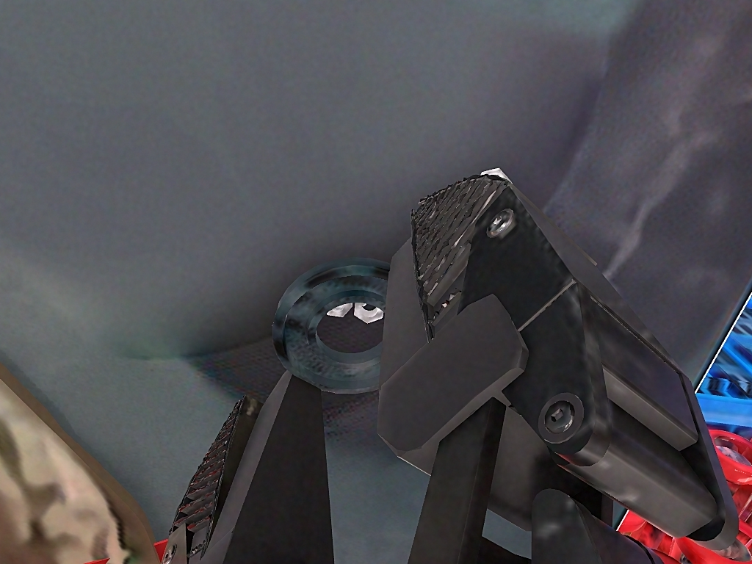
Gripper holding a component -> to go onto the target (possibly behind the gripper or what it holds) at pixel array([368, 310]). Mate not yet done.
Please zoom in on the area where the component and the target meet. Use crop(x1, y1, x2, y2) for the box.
crop(210, 230, 440, 460)
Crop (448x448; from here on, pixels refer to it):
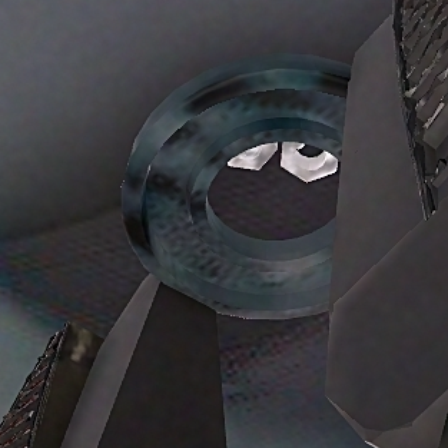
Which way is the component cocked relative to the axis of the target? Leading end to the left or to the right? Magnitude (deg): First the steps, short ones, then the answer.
Leading end at (279, 184)
10 mm back along its center line: (284, 225)
If it were straight, that would be at (276, 219)
The difference has a component of 8.6 px to the right
At about 6.81 px/mm, that's 8.6 / 6.81 = 1.3 mm
Its tail end leans asin(1.3 / 10) = 7° that way, so its leading end points to the left
Answer: Left, 7°
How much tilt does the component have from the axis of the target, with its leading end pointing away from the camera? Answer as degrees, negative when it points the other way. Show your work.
Leading end at (279, 184)
10 mm back along its center line: (284, 225)
If it were straight, that would be at (276, 219)
The difference has a component of 5.7 px further from the camera
At about 5.72 px/mm, that's 5.7 / 5.72 = 1.0 mm
Its tail end leans asin(1.0 / 10) = 6° that way, so its leading end points nearer to the camera
Answer: -6
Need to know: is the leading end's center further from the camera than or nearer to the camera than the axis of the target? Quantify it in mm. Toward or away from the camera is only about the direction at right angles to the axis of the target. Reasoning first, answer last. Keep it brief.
Leading end at (279, 184), target at (309, 157)
Gap along the axis ≈ 4.7 mm
Pushed straight on, it lands at (280, 168)
Its miss has a component of 13.1 px further from the camera
Scale that way ≈ 5.43 px/mm
Offset = 13.1 / 5.43 = 2.4 mm
Answer: Further, 2.4 mm
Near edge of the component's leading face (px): (288, 52)
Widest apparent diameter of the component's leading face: 304 px
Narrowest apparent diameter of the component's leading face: 241 px
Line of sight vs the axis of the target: 30°
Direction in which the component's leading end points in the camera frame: [-0.11, -0.54, 0.84]
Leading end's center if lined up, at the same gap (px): (309, 172)
